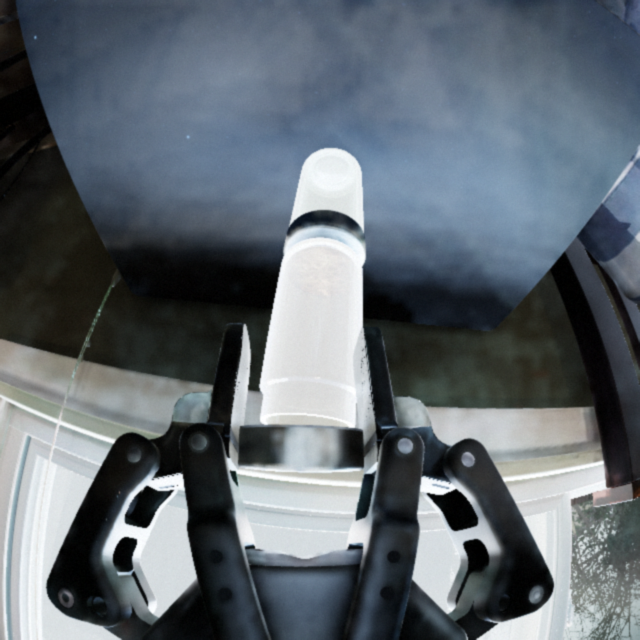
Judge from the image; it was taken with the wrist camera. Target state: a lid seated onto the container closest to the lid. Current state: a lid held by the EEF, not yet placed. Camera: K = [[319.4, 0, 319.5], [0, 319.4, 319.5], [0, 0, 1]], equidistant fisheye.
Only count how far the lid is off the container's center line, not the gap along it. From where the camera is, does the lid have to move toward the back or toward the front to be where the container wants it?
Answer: back
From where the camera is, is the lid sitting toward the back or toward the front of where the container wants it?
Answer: front
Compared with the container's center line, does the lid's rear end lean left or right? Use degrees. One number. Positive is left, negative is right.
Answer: -4.6
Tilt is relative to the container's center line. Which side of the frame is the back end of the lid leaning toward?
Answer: Right
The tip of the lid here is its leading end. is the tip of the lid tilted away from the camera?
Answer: no
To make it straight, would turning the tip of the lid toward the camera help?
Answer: No
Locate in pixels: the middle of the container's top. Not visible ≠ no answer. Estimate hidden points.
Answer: (307, 426)
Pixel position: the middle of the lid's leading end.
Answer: (300, 431)
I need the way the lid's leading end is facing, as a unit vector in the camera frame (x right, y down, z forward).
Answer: [0.01, -0.90, 0.43]
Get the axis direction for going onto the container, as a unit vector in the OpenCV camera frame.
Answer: [0.08, -0.84, 0.54]
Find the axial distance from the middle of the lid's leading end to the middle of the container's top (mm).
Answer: 6 mm
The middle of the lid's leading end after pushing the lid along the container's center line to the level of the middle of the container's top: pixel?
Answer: (302, 414)
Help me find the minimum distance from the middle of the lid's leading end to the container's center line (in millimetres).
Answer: 17 mm
